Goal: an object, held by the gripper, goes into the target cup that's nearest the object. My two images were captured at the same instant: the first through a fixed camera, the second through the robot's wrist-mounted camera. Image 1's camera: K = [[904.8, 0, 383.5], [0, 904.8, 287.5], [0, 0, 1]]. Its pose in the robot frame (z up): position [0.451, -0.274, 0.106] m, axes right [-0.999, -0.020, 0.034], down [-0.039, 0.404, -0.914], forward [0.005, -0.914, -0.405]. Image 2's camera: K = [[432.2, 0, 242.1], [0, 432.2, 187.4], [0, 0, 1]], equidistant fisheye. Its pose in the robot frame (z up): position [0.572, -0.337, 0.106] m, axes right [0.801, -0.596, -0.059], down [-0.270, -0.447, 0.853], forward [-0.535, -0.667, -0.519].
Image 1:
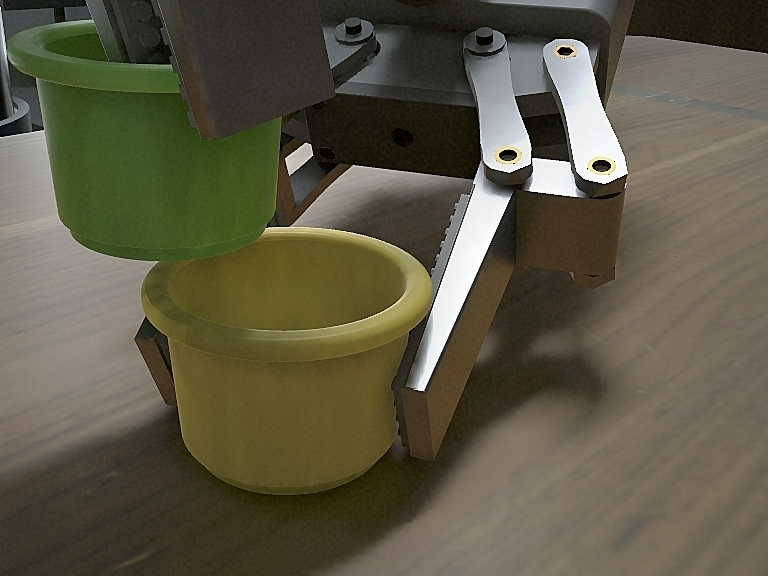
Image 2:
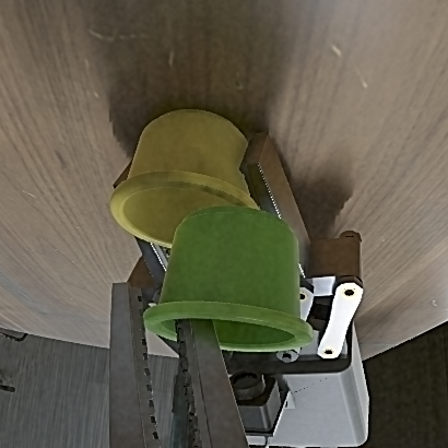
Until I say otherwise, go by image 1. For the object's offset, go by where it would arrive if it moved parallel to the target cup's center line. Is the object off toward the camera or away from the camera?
away from the camera
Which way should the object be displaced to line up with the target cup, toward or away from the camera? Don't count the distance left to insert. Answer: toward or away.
toward
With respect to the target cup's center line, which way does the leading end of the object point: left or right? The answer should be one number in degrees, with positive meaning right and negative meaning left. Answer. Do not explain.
-1
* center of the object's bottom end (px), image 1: (170, 224)
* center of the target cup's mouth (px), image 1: (288, 276)
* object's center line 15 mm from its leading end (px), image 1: (166, 147)
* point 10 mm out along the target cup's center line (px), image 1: (288, 226)
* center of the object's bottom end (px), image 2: (237, 232)
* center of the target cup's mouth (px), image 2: (183, 221)
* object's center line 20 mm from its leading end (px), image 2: (231, 291)
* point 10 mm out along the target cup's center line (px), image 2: (180, 246)
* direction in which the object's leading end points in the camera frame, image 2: [0.09, -0.85, 0.52]
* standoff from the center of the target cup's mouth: 8.5 mm
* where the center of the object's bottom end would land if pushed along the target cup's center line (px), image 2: (239, 209)
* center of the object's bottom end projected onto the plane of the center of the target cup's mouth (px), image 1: (173, 265)
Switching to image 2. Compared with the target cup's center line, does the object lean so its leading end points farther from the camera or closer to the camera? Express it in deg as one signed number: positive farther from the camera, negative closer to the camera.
0
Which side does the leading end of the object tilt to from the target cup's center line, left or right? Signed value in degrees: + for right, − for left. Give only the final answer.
1
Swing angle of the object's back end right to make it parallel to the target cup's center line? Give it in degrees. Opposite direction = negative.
1
